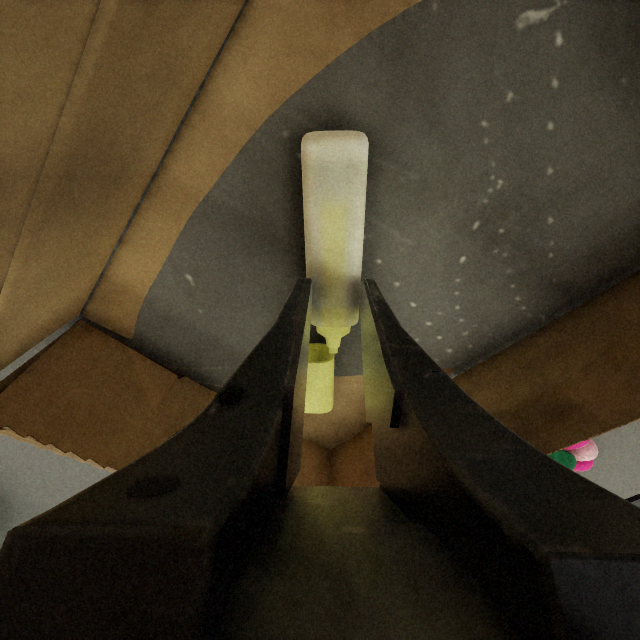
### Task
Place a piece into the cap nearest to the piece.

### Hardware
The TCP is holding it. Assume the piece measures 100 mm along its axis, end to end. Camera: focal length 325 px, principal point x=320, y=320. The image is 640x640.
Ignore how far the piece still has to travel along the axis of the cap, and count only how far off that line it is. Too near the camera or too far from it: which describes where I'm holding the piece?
Too near the camera.

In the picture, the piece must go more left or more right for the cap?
More left

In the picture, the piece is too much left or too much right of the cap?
Too much right

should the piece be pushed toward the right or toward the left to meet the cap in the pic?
toward the left
